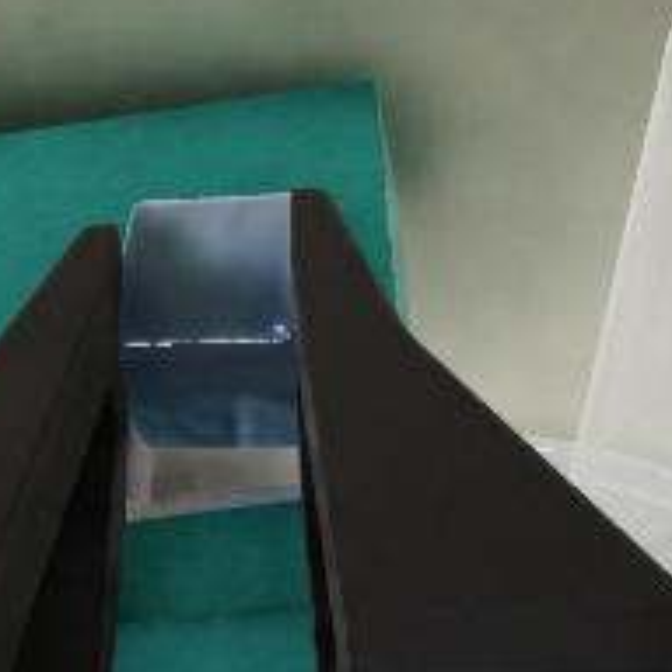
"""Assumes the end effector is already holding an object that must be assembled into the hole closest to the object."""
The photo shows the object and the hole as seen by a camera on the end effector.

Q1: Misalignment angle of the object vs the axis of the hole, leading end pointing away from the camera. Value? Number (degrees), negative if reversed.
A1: 5

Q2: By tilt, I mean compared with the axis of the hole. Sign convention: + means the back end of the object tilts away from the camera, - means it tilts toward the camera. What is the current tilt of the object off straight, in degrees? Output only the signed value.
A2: -5

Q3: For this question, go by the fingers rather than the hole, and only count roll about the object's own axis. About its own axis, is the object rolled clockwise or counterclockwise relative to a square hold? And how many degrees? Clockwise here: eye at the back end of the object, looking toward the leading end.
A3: 6° clockwise

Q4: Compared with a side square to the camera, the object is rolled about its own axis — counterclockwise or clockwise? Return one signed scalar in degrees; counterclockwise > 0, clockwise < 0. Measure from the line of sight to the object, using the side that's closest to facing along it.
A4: -21

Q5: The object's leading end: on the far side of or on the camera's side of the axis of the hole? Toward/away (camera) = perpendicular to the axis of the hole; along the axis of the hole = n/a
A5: Camera's side

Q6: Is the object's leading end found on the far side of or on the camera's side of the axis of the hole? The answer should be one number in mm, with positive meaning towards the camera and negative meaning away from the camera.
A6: 2.0

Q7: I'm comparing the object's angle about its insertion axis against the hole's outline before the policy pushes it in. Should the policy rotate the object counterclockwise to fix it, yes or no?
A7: Yes.
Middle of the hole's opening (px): (229, 405)
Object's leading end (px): (242, 375)
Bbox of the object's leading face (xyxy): [137, 297, 342, 457]
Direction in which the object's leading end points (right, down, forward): [0.16, 0.65, 0.74]
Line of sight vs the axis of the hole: 39°
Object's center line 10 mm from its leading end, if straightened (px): (222, 308)
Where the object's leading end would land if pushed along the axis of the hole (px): (254, 414)
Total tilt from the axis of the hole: 5°
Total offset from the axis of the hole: 2.9 mm
